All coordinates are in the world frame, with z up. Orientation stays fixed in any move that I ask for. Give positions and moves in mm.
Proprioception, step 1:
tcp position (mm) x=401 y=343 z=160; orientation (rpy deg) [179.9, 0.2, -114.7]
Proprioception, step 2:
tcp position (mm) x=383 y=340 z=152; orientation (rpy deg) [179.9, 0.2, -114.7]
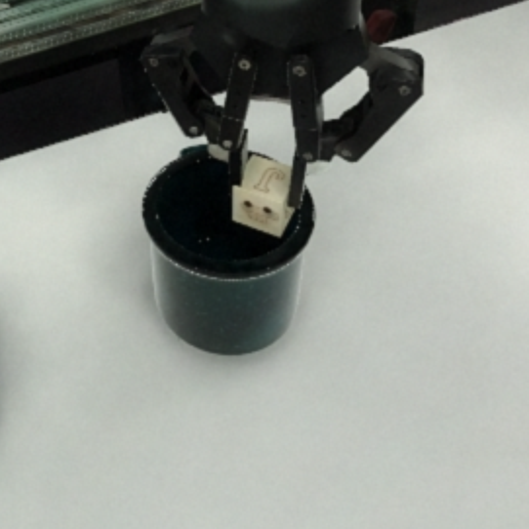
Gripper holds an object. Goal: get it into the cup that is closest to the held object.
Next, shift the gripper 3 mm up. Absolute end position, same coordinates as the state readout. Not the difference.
x=383 y=340 z=155

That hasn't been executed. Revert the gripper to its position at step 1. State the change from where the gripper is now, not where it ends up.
x=18 y=3 z=8
